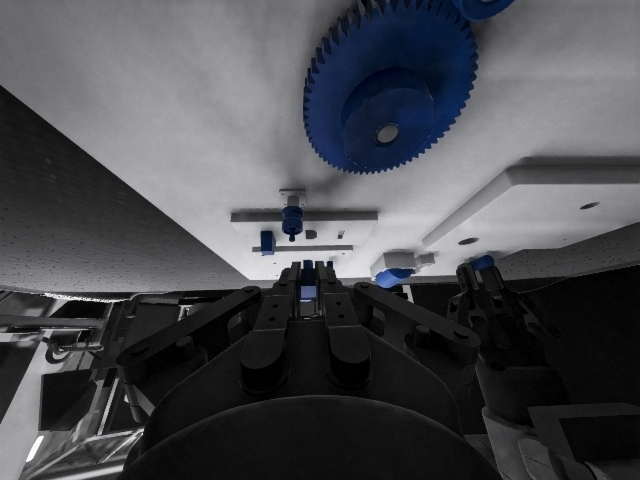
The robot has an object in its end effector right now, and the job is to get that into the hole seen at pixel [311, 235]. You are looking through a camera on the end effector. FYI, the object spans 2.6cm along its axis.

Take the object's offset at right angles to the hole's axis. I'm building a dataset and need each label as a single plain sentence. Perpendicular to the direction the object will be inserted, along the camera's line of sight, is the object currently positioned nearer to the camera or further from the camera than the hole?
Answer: It is positioned further from the camera.
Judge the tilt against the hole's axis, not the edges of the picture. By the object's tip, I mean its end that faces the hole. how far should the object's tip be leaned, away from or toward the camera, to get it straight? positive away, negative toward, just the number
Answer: -15°
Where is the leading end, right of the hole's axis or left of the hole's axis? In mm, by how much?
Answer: 2.8 mm left
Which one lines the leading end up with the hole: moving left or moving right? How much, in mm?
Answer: 2.8 mm right
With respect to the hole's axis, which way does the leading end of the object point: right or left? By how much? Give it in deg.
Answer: 1° left
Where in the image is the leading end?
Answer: (308, 264)
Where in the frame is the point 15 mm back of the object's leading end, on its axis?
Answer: (308, 279)
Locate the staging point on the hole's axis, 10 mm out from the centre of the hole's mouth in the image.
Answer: (311, 245)
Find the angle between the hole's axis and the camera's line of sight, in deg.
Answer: 64
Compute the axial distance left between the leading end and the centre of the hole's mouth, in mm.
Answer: 24.7
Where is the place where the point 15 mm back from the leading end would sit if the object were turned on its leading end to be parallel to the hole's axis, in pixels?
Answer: (308, 281)
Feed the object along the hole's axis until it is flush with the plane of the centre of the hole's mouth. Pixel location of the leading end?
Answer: (307, 239)
